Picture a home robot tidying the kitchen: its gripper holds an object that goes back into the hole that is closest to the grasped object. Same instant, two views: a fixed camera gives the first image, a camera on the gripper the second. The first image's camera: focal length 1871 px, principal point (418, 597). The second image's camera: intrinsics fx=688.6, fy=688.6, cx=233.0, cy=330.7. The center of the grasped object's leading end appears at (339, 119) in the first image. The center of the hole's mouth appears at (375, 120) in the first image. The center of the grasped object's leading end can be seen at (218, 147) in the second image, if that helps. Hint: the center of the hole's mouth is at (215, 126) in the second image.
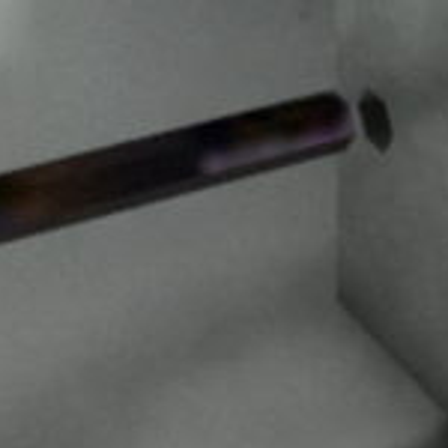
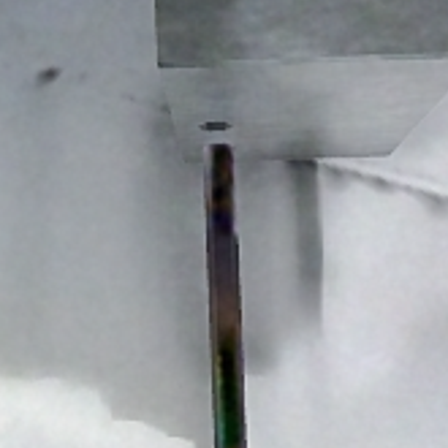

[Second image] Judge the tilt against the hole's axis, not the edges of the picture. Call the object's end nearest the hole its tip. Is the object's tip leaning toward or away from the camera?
It's leaning away from the camera.
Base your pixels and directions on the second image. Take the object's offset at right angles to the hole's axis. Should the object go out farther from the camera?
Yes
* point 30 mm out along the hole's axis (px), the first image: (80, 219)
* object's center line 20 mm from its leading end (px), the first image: (141, 171)
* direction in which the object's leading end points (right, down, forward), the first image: [0.83, -0.34, 0.44]
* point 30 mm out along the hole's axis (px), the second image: (222, 300)
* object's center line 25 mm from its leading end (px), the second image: (224, 293)
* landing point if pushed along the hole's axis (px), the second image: (217, 123)
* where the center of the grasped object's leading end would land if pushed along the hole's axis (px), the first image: (377, 107)
